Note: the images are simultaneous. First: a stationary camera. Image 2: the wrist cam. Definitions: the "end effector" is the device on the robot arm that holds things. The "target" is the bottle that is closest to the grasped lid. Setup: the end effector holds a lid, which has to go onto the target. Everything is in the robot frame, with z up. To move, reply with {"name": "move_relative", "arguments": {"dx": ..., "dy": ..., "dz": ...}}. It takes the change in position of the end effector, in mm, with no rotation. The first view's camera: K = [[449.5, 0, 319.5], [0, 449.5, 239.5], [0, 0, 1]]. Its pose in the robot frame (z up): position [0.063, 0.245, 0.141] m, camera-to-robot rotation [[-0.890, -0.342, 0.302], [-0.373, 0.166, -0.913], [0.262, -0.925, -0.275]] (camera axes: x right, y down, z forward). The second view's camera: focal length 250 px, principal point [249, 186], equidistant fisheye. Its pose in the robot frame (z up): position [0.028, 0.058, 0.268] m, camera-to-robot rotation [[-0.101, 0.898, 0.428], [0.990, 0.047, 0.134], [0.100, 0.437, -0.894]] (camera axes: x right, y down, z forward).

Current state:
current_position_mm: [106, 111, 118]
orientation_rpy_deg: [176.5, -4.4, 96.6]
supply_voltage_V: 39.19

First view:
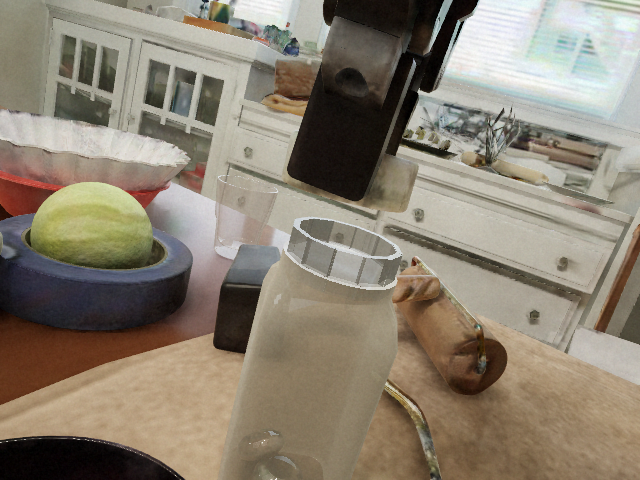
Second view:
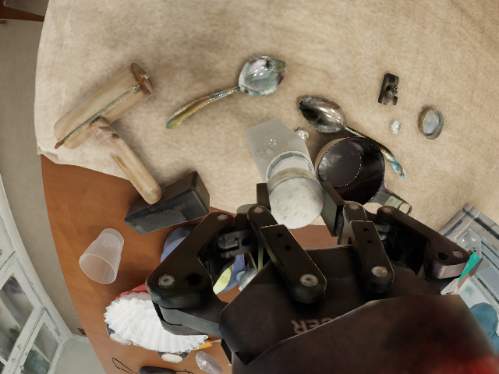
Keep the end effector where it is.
{"name": "move_relative", "arguments": {"dx": 0, "dy": 0, "dz": 0}}

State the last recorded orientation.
[176.5, -4.4, 96.6]

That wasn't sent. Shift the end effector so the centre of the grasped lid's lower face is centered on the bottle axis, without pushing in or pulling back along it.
{"name": "move_relative", "arguments": {"dx": -6, "dy": 3, "dz": 0}}
